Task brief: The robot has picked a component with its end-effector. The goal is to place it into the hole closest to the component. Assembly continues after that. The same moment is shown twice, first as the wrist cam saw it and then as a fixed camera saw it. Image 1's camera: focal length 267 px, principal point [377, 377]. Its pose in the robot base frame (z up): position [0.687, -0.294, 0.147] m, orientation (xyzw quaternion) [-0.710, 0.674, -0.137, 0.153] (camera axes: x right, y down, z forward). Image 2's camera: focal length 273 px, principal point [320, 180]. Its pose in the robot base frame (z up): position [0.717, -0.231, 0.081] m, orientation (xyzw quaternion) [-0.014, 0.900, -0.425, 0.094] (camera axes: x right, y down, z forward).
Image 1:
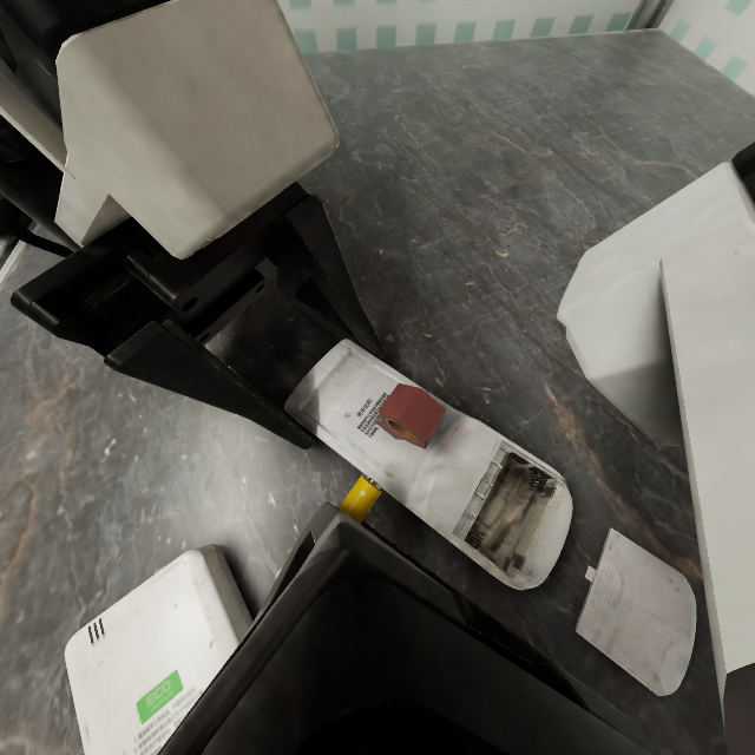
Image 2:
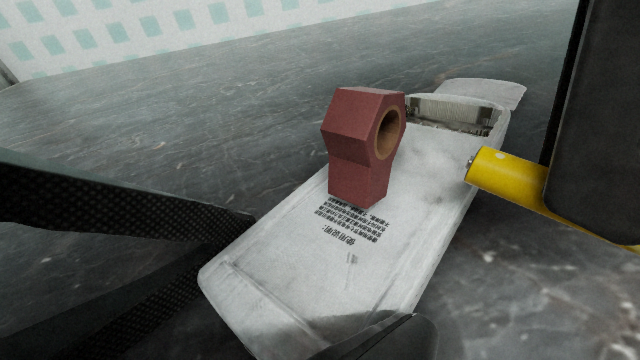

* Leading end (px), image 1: [374, 479]
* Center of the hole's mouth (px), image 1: [401, 430]
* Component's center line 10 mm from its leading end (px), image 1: [358, 501]
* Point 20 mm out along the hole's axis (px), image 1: [372, 472]
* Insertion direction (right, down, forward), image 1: [0.59, -0.74, 0.32]
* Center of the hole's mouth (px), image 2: [388, 133]
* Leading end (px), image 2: [468, 161]
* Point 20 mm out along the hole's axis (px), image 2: [462, 149]
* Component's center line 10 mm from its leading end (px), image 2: [511, 178]
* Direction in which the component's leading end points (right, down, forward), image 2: [-0.77, -0.43, 0.48]
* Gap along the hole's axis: 2.14 cm
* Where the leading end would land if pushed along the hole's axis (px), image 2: [391, 142]
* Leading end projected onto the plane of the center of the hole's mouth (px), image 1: [404, 435]
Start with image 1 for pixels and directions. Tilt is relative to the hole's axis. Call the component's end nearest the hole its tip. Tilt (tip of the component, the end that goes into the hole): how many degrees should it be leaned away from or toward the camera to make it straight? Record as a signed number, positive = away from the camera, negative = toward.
9°
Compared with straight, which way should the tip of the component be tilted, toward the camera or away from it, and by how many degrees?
Away from the camera, 9°
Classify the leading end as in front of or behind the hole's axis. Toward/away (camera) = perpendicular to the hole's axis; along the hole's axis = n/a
Behind
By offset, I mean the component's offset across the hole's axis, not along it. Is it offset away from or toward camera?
Away
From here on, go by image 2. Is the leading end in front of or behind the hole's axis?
Behind
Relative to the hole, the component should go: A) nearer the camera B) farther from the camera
A
